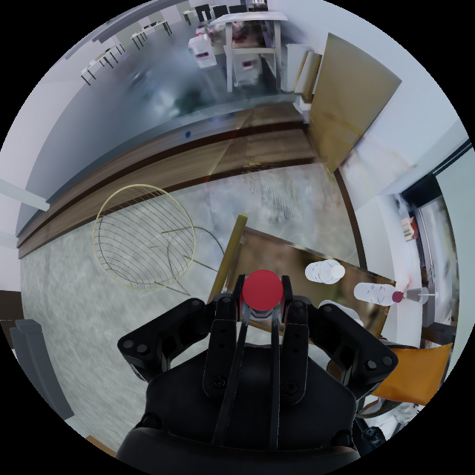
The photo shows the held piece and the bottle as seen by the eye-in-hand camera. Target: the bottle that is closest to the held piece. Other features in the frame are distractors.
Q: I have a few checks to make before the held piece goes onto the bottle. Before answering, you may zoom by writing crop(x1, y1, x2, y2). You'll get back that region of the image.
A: crop(220, 210, 340, 330)
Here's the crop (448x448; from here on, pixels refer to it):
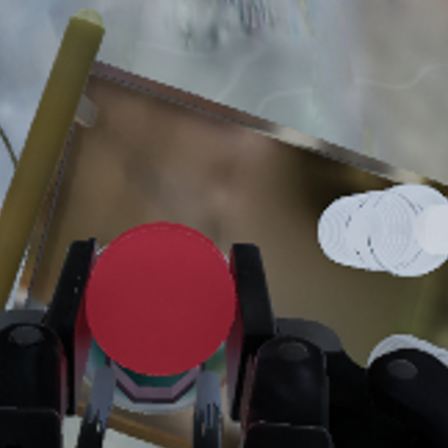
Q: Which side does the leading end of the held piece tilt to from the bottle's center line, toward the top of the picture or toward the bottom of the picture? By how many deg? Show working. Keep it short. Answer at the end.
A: Leading end at (161, 293)
20 mm back along its center line: (160, 303)
If it were straight, that would be at (159, 303)
The difference has a component of 0.6 px toward the top of the picture
At about 5.0 px/mm, that's 0.6 / 5.0 = 0.1 mm
Its rear end leans asin(0.1 / 20) = 0° that way
Final answer: 0 degrees
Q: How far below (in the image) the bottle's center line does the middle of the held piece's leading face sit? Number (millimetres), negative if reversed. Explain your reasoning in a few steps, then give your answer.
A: Leading end at (161, 293), bottle at (156, 355)
Gap along the axis ≈ 7.6 mm
Pushed straight on, it lands at (161, 290)
Its miss has a component of 65.3 px toward the top of the picture
Scale that way ≈ 4.08 px/mm
Offset = 65.3 / 4.08 = 16.0 mm
Final answer: -16.0
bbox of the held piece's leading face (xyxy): [88, 221, 233, 364]
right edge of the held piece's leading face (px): (233, 291)
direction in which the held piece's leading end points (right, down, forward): [0.15, 0.20, 0.97]
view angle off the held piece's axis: 5 degrees
